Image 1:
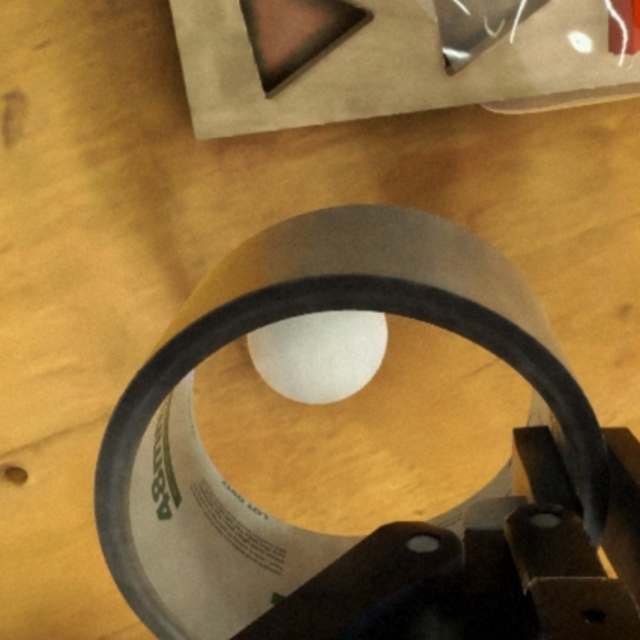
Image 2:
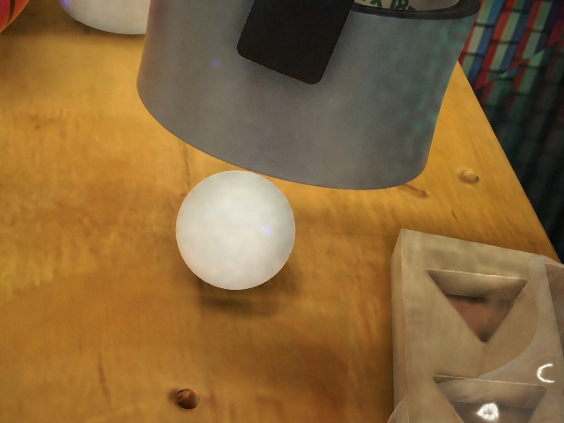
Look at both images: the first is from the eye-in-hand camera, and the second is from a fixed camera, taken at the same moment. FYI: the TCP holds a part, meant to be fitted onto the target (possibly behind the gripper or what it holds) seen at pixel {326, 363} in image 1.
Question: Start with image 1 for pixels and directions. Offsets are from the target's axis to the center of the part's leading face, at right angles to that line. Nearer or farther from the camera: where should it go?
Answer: farther
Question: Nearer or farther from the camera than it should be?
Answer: nearer
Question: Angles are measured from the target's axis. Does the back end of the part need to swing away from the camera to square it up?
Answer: Yes
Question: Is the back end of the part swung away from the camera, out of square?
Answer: No
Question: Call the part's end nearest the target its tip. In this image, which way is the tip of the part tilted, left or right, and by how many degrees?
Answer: Right, 11 degrees
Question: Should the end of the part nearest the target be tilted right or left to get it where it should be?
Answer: left
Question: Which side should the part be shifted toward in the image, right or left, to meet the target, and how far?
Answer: Left, 5.7 mm
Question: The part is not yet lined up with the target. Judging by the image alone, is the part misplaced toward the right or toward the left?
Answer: Toward the right
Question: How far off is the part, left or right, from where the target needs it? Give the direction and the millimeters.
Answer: 5.7 mm right
